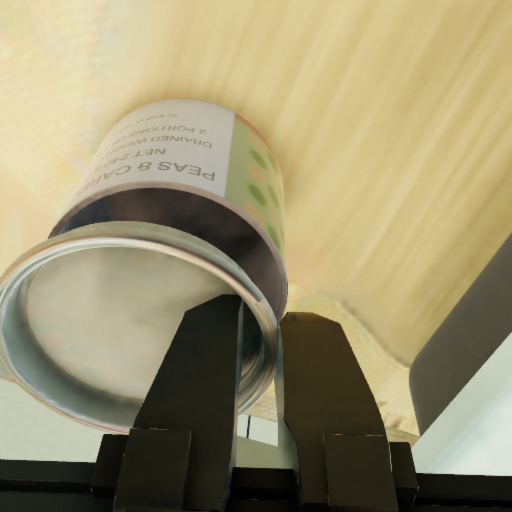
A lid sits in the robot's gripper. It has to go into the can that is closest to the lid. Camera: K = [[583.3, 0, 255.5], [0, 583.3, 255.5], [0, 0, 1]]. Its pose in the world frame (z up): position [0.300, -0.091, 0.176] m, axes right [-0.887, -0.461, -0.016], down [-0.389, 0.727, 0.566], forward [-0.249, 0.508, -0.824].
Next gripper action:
Swing the lid's back end 3° closer to the camera, pivoting on its leading end. Shift the lid 4 mm right. Then slide it straight in.
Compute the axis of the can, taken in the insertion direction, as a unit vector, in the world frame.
[0.00, 0.00, -1.00]
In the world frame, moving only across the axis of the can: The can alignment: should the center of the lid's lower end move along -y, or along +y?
-y
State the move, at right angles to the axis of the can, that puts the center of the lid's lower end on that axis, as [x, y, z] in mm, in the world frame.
[-3.5, -0.7, 0.0]
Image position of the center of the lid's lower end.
(142, 322)
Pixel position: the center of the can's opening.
(165, 291)
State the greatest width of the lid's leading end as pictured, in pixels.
252 px
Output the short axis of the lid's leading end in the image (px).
177 px
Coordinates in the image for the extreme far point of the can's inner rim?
(144, 371)
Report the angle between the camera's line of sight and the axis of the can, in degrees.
39°
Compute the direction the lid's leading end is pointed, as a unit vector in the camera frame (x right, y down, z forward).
[0.02, -0.61, 0.79]
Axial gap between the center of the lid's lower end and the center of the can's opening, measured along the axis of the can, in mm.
13 mm
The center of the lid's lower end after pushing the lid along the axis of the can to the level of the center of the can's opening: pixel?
(151, 288)
